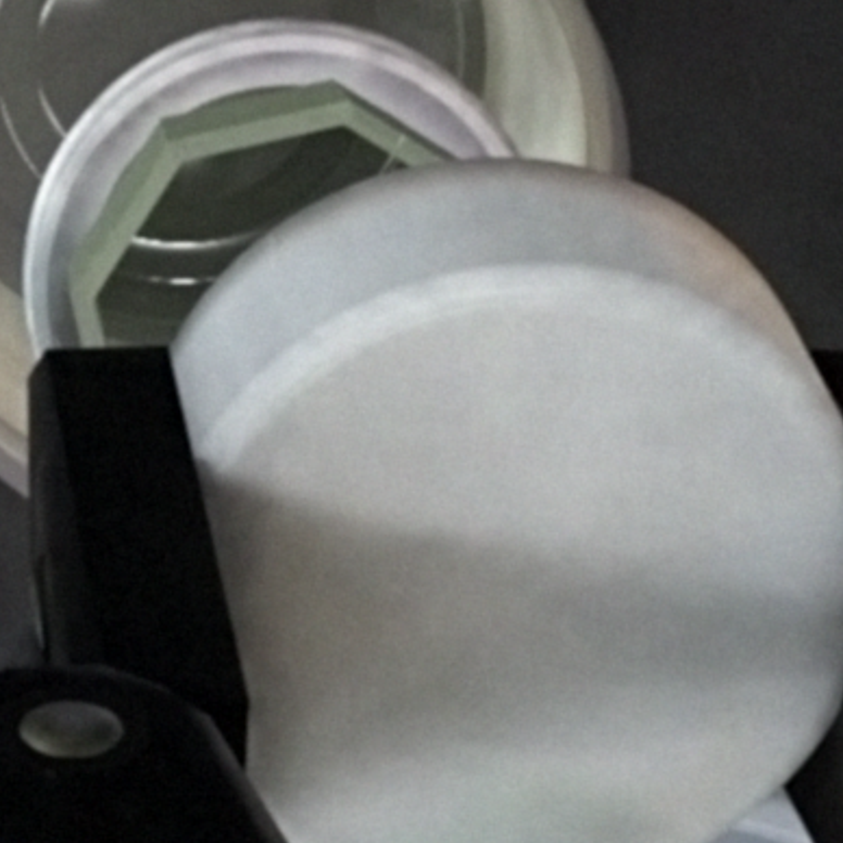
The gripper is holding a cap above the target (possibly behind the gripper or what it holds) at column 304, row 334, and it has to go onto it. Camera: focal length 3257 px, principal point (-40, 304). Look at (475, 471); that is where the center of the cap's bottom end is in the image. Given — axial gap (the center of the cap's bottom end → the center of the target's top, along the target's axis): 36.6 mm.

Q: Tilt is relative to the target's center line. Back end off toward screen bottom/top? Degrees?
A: Toward screen bottom, 12°
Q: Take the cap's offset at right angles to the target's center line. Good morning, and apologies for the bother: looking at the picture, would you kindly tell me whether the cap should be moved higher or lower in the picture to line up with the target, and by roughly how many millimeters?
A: Lower, by 0.6 mm
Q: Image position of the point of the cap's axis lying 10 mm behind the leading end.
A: (507, 566)
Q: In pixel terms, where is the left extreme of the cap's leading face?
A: (133, 473)
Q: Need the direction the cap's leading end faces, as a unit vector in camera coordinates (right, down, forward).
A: [-0.01, -0.40, 0.92]
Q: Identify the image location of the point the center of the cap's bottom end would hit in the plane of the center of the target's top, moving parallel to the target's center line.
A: (390, 324)
